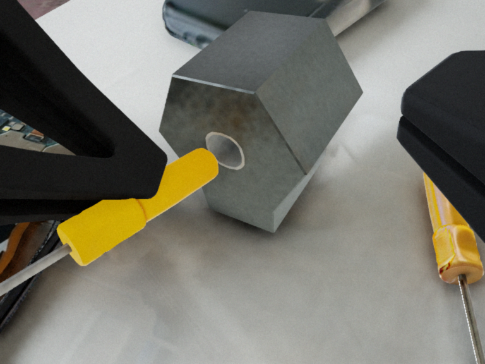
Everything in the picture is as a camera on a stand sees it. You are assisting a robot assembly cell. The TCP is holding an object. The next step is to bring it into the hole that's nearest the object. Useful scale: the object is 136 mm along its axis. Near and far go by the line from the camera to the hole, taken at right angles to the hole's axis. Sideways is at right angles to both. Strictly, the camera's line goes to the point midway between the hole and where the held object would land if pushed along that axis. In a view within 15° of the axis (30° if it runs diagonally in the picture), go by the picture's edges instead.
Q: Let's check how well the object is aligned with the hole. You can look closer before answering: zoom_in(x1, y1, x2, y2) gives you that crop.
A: zoom_in(100, 110, 290, 300)
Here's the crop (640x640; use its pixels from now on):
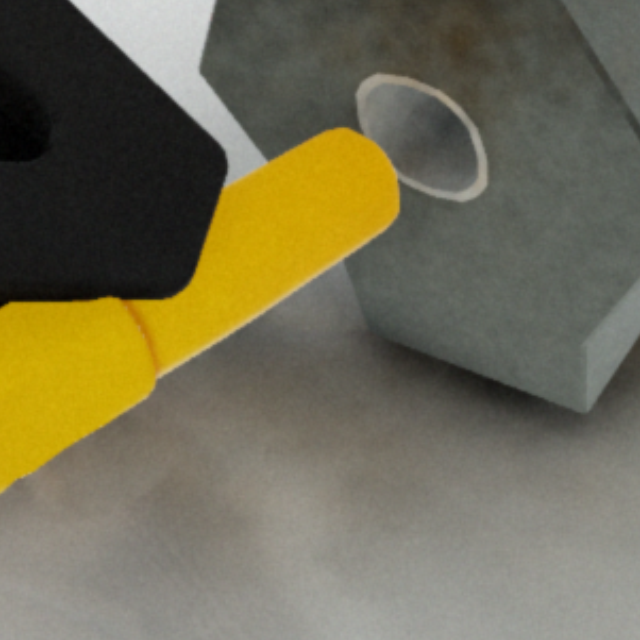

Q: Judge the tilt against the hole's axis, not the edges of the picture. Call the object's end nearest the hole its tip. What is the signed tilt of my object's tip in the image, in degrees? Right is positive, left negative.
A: 14°

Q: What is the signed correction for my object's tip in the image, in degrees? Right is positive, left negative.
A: -14°

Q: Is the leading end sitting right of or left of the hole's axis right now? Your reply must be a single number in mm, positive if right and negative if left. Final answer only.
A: -1.5

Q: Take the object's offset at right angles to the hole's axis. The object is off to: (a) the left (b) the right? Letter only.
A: a

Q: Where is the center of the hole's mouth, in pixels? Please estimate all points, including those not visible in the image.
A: (421, 138)

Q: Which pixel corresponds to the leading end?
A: (372, 170)

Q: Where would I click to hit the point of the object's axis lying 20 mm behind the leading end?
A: (211, 269)

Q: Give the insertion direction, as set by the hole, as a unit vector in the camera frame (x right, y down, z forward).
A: [0.52, -0.64, 0.56]

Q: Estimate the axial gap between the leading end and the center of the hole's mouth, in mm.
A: 6.7

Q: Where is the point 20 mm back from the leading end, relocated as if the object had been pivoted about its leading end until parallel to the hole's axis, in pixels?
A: (248, 305)

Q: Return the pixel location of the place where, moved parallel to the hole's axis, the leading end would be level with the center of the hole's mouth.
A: (409, 129)
